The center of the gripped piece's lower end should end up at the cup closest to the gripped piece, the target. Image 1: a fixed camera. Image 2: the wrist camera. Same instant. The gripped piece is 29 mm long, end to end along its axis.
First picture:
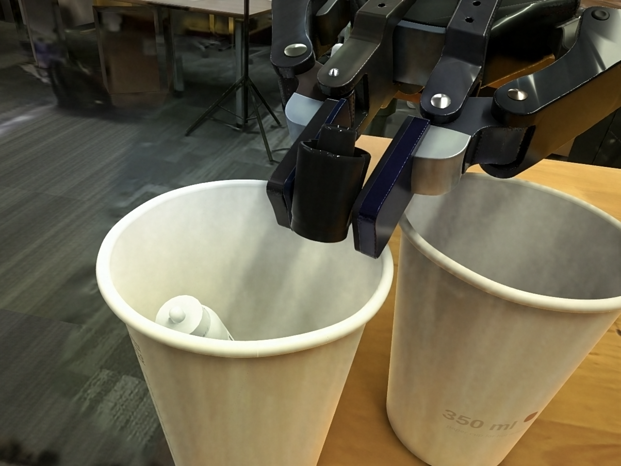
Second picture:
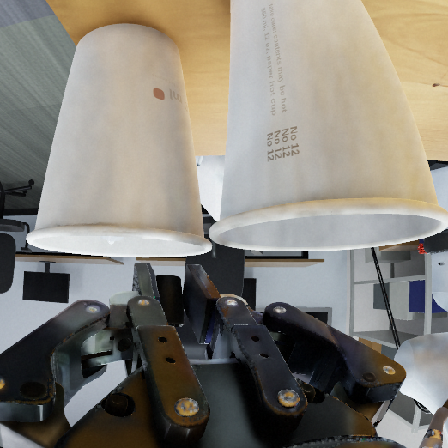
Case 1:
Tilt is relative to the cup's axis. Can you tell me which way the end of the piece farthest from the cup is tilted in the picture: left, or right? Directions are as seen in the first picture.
Right

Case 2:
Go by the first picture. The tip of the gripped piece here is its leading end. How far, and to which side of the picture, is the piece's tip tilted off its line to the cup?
6° to the left

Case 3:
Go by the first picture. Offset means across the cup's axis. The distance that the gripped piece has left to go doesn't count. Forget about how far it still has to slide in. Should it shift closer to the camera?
No

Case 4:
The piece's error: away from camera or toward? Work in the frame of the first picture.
Toward the camera.

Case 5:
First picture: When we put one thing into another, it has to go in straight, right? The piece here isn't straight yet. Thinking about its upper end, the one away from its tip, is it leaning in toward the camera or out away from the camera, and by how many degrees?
Out away from the camera, 10 degrees.

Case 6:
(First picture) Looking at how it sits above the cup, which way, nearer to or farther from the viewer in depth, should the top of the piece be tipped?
Toward the viewer

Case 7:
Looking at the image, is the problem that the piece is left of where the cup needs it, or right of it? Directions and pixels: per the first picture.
It's right of it.
